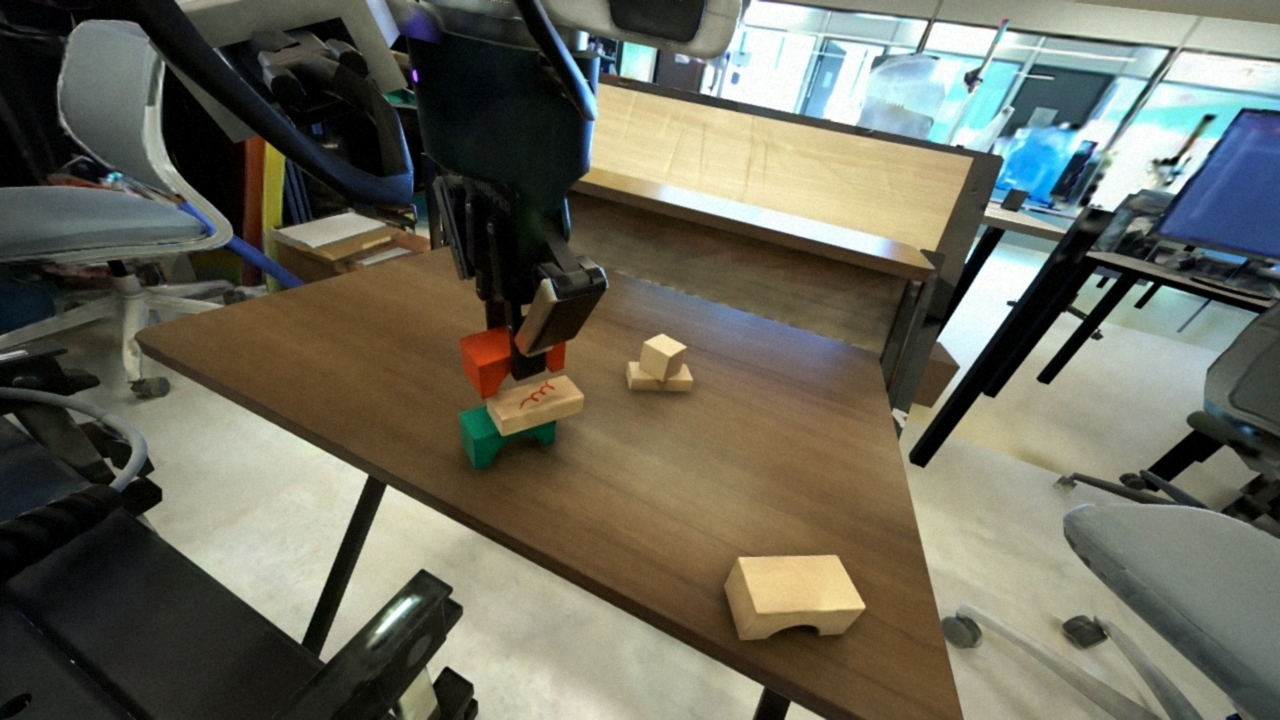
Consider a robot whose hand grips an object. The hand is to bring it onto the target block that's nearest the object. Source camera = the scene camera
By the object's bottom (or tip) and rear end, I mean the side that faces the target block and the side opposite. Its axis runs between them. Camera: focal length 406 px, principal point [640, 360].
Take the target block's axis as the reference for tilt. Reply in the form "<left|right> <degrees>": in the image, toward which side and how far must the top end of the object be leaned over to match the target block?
right 2
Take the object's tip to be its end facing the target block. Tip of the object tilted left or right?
Right
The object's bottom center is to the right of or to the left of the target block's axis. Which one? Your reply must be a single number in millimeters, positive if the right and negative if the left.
-14.5
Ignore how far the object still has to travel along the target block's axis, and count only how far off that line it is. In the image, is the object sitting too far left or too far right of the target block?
Left
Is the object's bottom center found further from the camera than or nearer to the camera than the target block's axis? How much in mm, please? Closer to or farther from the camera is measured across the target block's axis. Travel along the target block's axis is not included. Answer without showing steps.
11.2 mm further
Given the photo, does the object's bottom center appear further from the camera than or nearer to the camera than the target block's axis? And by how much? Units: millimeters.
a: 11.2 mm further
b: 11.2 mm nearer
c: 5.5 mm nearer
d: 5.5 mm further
a
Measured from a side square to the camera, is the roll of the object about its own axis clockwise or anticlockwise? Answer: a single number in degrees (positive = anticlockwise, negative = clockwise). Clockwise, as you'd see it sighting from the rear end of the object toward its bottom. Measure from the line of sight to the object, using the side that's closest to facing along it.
25
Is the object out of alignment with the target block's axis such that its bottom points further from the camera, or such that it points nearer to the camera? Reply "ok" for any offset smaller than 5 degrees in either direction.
further
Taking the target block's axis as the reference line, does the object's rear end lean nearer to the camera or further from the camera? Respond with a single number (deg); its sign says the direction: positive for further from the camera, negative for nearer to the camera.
-9
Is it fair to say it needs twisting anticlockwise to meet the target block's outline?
No
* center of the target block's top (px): [536, 395]
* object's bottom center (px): [515, 370]
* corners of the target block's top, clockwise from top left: [485, 394], [566, 374], [585, 395], [501, 420]
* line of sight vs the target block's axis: 52 degrees
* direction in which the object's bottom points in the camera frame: [-0.17, 0.74, 0.65]
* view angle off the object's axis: 46 degrees
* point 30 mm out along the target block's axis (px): [538, 359]
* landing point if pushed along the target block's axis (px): [515, 385]
